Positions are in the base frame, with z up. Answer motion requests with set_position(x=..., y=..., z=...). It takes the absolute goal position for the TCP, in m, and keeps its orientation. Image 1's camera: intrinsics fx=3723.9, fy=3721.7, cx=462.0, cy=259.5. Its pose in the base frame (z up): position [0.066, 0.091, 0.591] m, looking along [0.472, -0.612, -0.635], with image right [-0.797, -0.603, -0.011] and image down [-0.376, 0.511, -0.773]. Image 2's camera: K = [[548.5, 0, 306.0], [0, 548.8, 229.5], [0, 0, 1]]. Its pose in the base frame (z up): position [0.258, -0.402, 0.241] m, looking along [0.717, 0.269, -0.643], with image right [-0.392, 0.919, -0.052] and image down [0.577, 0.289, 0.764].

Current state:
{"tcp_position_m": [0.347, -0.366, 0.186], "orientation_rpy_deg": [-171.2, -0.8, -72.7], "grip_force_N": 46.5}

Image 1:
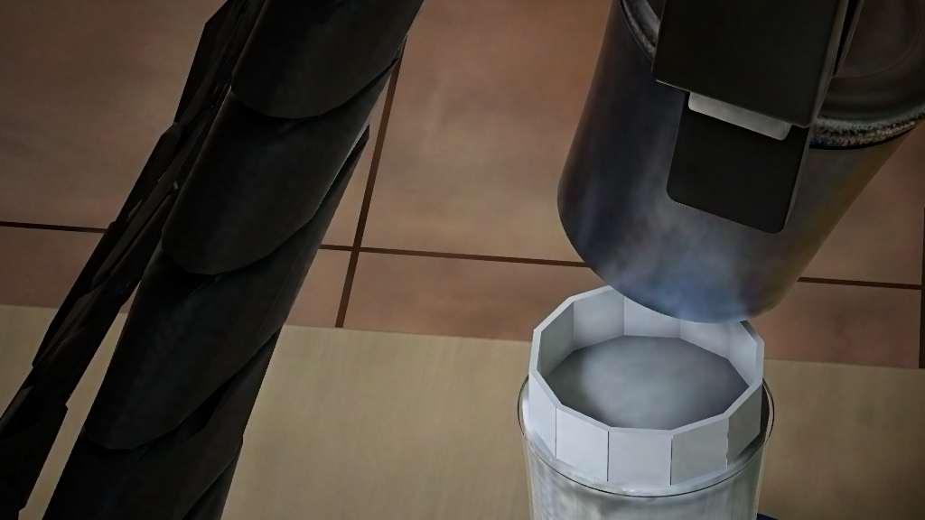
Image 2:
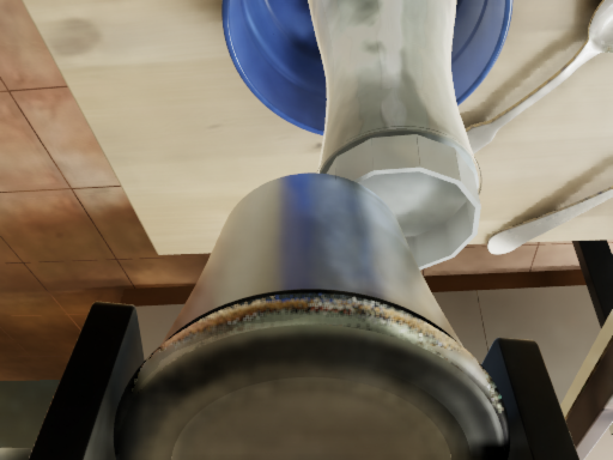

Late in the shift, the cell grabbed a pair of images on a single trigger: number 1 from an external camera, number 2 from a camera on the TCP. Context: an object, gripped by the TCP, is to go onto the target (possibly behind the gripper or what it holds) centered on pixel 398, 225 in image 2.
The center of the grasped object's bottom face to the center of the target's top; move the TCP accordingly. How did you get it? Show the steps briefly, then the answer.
Now at [0.347, -0.366, 0.186]
Move by [-0.008, 0.022, -0.013]
x: 0.347 - 0.008 = 0.339
y: -0.366 + 0.022 = -0.344
z: 0.186 - 0.013 = 0.173
=> set_position(x=0.339, y=-0.344, z=0.173)
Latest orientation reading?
[-171.2, -0.8, -72.7]
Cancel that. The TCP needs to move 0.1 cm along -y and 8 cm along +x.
set_position(x=0.427, y=-0.367, z=0.186)
